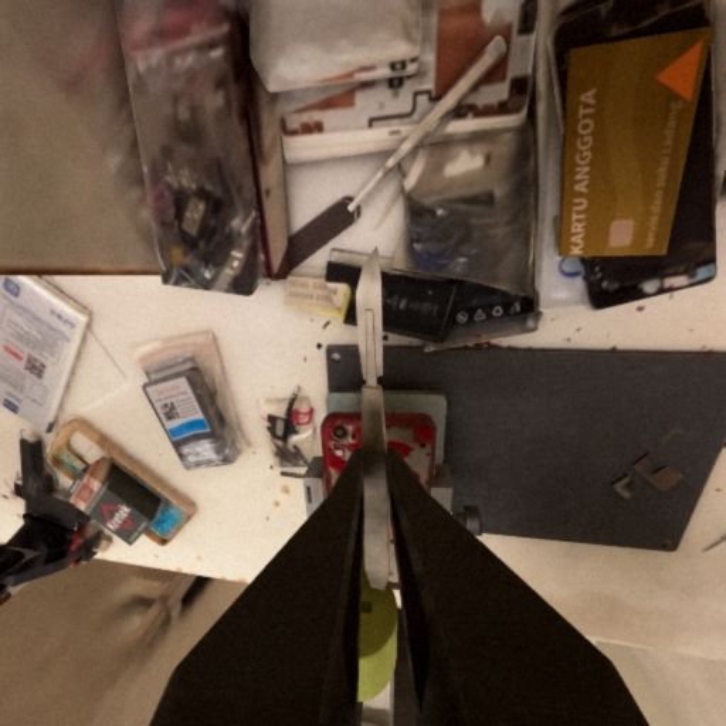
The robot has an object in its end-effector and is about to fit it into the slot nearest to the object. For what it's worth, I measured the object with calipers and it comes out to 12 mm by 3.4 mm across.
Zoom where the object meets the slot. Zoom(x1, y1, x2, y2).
zoom(320, 500, 470, 650)
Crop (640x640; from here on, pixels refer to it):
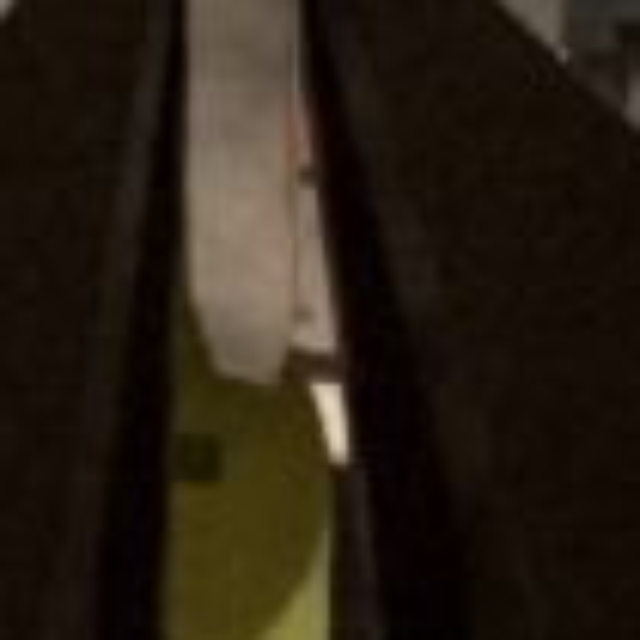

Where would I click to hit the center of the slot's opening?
(162, 455)

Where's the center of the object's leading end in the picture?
(248, 369)

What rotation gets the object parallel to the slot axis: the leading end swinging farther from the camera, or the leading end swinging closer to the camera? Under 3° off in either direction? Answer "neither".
neither

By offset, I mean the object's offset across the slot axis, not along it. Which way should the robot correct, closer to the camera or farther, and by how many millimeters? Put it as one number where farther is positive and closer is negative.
-3.2 mm

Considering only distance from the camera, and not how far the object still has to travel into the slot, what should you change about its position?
Move it closer to the camera

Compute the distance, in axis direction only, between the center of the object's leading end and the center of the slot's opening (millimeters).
8.0

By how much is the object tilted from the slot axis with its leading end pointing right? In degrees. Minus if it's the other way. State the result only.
1

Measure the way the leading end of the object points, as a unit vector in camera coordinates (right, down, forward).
[0.04, 0.96, 0.29]

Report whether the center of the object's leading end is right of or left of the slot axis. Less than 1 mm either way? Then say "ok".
right

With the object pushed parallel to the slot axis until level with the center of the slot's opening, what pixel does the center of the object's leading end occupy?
(248, 419)
